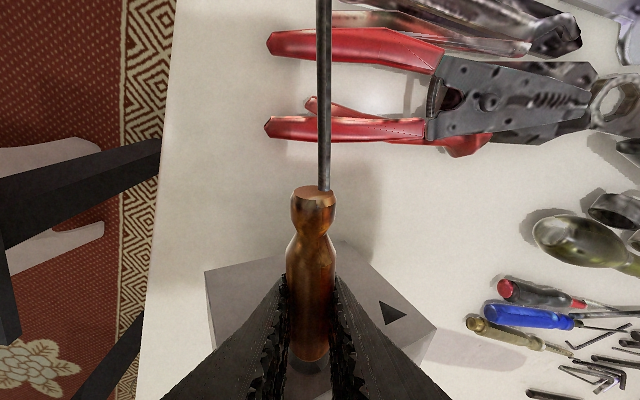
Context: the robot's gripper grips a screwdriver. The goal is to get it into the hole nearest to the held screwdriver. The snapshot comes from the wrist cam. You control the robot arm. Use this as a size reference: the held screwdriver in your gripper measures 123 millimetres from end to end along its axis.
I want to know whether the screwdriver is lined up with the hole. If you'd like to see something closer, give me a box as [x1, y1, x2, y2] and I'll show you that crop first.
[230, 180, 450, 400]
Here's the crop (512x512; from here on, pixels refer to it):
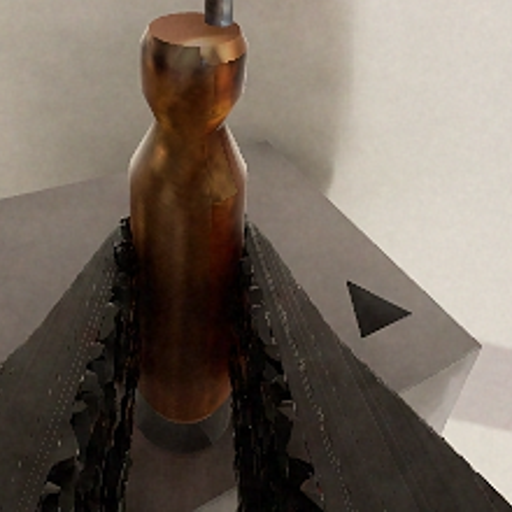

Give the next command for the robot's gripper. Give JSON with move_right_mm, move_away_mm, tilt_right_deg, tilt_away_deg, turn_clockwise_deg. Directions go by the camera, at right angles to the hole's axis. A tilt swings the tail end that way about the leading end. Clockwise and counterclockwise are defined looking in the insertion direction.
{"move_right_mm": -0.2, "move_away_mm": 0.3, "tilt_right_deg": 5, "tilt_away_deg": 0, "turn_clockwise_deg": 0}

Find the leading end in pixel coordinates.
[184, 381]

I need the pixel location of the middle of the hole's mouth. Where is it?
[180, 397]

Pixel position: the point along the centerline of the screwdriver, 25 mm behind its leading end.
[187, 274]

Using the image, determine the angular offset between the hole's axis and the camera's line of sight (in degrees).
34°

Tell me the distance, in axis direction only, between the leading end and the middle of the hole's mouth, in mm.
4.7 mm

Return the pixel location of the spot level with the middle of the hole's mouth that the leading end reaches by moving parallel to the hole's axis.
[181, 399]
